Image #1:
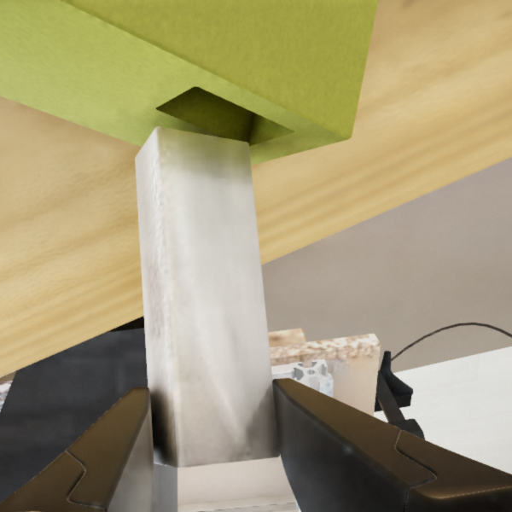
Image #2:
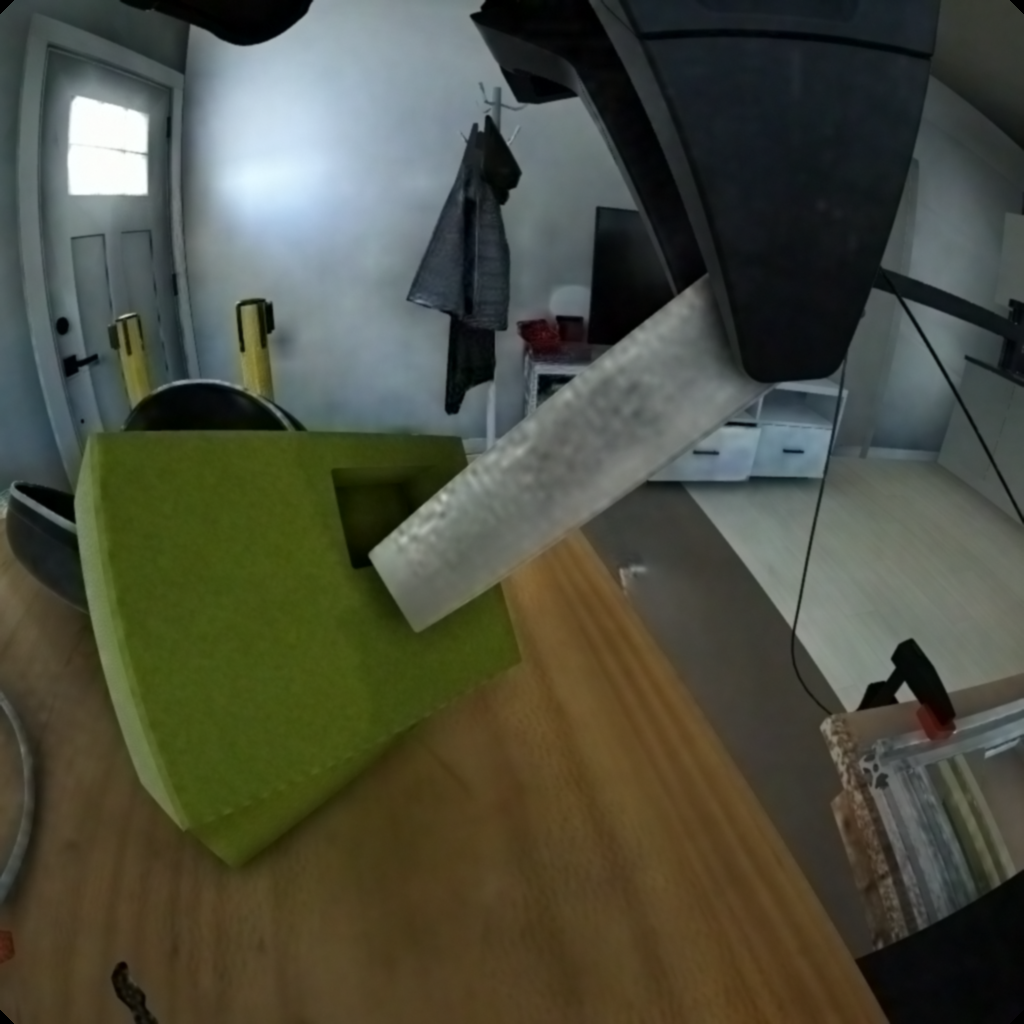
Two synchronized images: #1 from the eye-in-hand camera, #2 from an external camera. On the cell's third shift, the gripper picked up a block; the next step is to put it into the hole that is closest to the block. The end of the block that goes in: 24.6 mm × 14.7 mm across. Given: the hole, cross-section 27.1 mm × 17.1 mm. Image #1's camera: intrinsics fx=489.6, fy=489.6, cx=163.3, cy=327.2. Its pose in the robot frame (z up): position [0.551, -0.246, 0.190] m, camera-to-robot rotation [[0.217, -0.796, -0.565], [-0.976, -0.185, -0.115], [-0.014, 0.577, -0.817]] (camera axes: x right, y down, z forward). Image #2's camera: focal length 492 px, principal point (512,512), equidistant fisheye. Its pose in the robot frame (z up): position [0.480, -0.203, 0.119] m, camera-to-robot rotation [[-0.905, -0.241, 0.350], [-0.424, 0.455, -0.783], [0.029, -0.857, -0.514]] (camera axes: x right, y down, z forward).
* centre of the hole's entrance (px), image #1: (224,120)
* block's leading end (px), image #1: (191,149)
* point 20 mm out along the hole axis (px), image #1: (208,208)
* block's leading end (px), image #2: (432,574)
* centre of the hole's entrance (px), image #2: (400,511)
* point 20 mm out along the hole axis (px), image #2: (482,477)
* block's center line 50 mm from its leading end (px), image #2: (676,392)
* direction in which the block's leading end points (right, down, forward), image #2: [-0.73, 0.54, 0.42]
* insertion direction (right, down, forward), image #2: [-0.78, 0.26, 0.56]
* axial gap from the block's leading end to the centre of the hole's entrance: 4.2 mm
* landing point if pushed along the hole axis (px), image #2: (416,578)
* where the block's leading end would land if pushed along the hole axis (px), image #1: (194,132)
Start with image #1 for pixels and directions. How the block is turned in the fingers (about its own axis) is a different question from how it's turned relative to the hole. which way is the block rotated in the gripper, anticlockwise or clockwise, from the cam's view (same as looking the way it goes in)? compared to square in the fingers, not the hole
clockwise
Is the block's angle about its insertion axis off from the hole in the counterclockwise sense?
Yes.
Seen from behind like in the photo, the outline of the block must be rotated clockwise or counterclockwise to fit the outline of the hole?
clockwise
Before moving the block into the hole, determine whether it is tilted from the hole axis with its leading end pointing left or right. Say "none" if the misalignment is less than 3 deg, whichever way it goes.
left
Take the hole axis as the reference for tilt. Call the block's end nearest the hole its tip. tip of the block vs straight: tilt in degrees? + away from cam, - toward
+12°
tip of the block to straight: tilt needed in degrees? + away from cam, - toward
-12°
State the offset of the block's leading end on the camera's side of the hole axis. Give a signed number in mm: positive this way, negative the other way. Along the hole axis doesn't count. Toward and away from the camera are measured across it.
-10.7
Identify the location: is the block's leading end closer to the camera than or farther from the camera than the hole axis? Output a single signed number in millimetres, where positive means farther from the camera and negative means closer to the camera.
10.7
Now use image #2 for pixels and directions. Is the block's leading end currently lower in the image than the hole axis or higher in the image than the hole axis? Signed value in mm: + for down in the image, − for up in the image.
12.5
